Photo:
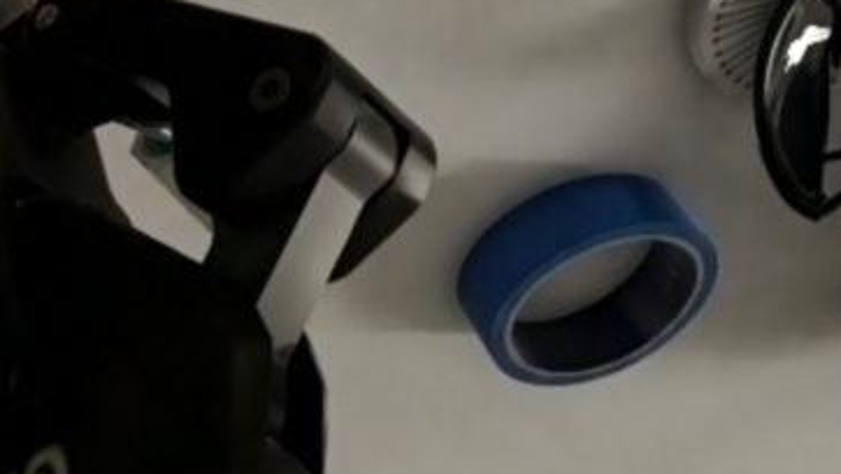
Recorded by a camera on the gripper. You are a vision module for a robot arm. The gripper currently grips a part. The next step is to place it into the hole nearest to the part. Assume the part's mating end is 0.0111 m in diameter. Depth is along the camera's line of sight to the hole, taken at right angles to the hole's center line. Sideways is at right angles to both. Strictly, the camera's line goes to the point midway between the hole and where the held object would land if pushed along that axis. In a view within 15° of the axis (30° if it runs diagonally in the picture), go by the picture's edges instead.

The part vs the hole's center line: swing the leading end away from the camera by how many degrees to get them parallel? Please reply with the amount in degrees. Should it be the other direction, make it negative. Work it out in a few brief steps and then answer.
Leading end at (172,138)
10 mm back along its center line: (147,121)
If it were straight, that would be at (151,115)
The difference has a component of 1.0 px toward the camera
At about 2.89 px/mm, that's 1.0 / 2.89 = 0.3 mm
Its back end leans asin(0.3 / 10) = 2° that way, so its leading end points away from the camera
Final answer: -2
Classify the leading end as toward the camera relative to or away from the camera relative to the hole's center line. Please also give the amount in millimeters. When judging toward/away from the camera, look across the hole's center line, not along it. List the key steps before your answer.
Leading end at (172,138), hole at (165,133)
Gap along the axis ≈ 0.5 mm
Pushed straight in, it lands at (173,139)
Its miss has a component of 10.2 px toward the camera
Scale that way ≈ 2.89 px/mm
Offset = 10.2 / 2.89 = 3.5 mm
Final answer: 3.5 mm toward
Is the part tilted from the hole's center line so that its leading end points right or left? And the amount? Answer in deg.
10 deg right
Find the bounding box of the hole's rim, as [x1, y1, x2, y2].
[144, 112, 186, 154]
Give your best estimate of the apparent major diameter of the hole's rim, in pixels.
49
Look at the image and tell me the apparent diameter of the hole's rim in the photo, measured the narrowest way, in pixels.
34
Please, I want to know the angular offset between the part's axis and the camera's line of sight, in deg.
45
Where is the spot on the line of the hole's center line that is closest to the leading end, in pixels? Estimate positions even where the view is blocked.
(164,132)
